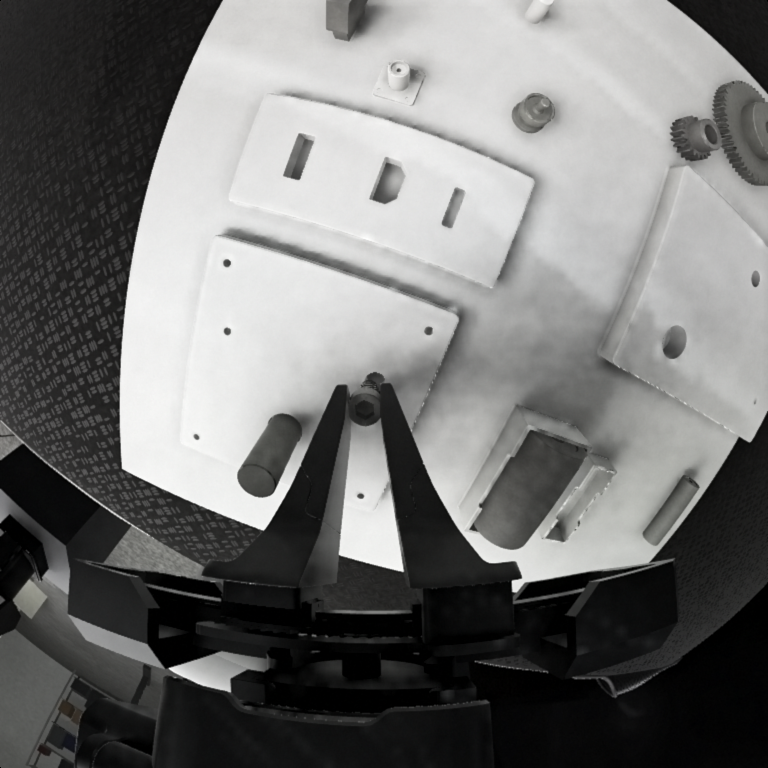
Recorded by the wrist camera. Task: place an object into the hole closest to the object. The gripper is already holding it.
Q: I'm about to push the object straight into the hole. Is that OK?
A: No. Swing the object's back end 7° away from the camera, pivoting on its leading end. Shift the object 2.1 mm right and 3.2 mm toward the camera. Then push it straight in.
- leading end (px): (369, 388)
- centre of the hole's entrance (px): (375, 382)
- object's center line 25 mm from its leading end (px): (365, 407)
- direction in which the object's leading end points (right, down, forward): [0.02, -0.26, 0.97]
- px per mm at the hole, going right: 2.3
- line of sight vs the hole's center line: 22°
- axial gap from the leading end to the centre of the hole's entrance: 0.6 mm
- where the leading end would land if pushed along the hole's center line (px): (369, 388)
